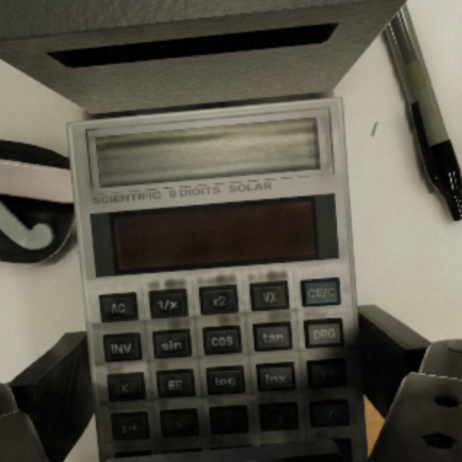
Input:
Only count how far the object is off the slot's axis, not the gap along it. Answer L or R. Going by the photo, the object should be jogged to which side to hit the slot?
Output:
L
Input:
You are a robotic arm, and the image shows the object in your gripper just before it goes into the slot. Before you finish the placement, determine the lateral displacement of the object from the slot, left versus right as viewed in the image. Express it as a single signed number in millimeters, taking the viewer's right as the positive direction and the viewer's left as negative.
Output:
+1.3 mm
